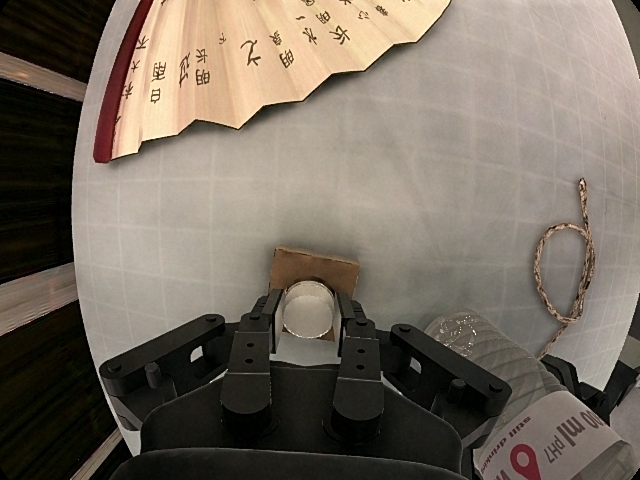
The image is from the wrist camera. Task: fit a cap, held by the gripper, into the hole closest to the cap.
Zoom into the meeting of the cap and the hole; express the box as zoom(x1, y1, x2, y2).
zoom(260, 230, 360, 330)
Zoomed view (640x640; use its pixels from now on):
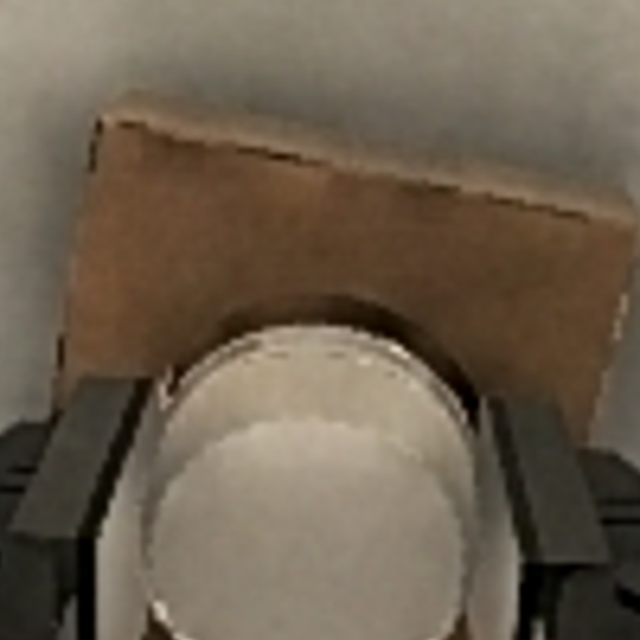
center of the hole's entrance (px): (320, 456)
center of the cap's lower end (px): (315, 481)
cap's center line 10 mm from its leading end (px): (312, 523)
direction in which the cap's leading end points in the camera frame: [-0.01, -0.15, 0.99]
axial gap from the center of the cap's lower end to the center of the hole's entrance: 10.9 mm
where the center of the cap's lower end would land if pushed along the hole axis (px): (323, 441)
